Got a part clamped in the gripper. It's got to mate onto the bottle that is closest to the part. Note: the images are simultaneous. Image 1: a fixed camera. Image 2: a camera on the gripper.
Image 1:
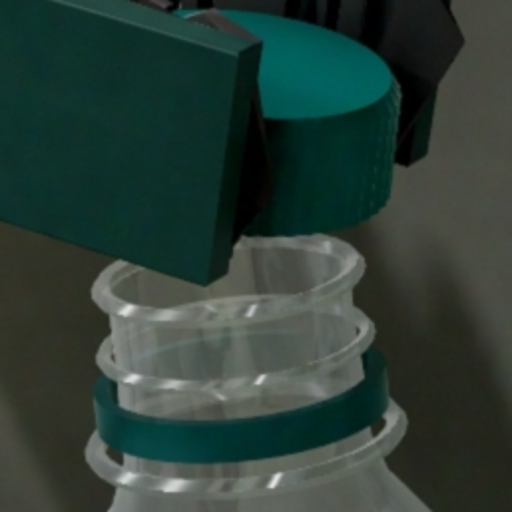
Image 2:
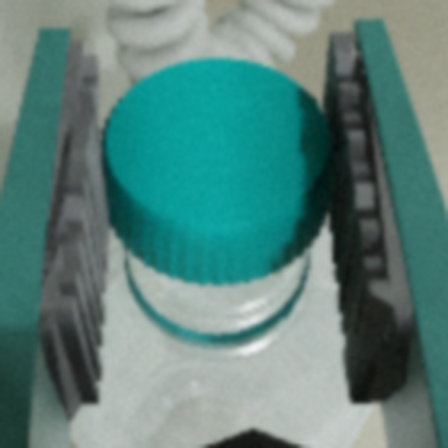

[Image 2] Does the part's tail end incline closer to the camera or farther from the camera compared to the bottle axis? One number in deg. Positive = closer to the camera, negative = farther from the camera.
-14
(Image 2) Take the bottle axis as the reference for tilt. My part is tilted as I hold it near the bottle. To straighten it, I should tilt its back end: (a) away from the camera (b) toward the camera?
b
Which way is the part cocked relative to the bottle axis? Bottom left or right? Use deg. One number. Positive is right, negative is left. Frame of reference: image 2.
1
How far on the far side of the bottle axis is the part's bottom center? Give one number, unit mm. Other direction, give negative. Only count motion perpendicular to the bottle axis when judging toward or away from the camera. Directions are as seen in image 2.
1.8
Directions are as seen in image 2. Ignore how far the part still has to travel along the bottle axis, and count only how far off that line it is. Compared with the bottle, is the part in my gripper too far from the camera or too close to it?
It's too far from the camera.
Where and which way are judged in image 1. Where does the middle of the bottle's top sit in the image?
x=227, y=269
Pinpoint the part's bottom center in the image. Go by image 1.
x=232, y=173
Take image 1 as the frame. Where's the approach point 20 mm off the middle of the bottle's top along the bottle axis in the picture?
x=205, y=79
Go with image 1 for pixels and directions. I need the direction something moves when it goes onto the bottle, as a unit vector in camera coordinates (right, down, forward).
[0.12, 0.96, 0.26]
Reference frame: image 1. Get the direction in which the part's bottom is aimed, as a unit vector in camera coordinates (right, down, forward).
[-0.09, 0.92, 0.38]
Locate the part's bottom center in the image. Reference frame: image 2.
x=217, y=190
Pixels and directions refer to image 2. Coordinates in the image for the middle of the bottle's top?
x=217, y=228
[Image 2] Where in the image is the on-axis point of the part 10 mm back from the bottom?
x=217, y=145
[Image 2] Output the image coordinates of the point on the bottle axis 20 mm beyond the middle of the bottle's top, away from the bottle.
x=219, y=173
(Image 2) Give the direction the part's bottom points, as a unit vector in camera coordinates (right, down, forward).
[-0.01, 0.72, 0.70]
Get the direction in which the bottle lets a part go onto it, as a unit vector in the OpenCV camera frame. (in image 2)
[-0.02, 0.52, 0.85]
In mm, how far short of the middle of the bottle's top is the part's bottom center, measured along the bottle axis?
10.2 mm
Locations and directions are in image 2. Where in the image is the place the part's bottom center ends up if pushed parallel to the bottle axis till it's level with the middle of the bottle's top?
x=216, y=217
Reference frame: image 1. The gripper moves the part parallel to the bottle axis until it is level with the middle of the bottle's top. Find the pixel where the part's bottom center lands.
x=242, y=269
